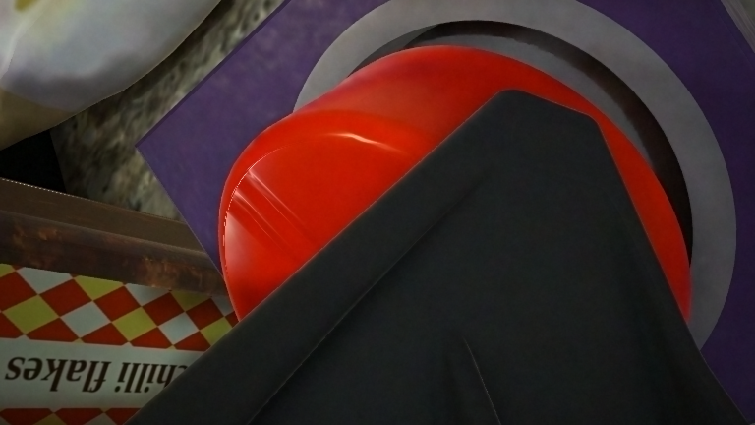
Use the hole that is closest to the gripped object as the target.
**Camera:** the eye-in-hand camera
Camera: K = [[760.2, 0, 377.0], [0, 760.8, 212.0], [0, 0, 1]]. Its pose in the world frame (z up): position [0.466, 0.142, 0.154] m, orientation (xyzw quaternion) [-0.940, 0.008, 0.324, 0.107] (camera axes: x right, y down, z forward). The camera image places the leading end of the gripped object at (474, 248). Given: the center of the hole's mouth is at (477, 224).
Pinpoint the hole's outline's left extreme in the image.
(308, 193)

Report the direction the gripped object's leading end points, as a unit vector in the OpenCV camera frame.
[0.57, -0.46, 0.68]

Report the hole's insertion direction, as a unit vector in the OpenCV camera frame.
[0.46, -0.32, 0.82]

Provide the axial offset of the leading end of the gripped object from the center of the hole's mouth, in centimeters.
0.7 cm

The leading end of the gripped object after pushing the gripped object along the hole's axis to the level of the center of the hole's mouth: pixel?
(491, 231)

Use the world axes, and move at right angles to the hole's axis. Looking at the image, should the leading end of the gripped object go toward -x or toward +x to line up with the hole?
-x

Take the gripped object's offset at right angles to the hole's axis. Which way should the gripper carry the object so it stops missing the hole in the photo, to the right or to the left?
It should carry it to the left.

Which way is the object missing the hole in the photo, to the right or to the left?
It's missing it to the right.

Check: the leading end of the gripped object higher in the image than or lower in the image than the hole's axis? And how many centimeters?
lower, 0.1 cm

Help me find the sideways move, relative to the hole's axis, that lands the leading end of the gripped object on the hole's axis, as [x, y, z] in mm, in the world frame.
[-1.9, 0.9, 0.8]

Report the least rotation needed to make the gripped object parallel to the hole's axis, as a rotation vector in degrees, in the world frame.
[-7, 9, 6]

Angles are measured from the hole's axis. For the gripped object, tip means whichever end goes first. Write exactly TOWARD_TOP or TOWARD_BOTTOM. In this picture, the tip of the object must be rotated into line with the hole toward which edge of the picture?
TOWARD_BOTTOM

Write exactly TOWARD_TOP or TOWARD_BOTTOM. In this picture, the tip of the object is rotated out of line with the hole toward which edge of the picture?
TOWARD_TOP

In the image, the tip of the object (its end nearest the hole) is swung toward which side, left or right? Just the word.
right

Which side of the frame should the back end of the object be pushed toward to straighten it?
Right

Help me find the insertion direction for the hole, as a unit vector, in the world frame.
[-0.11, 0.51, -0.85]
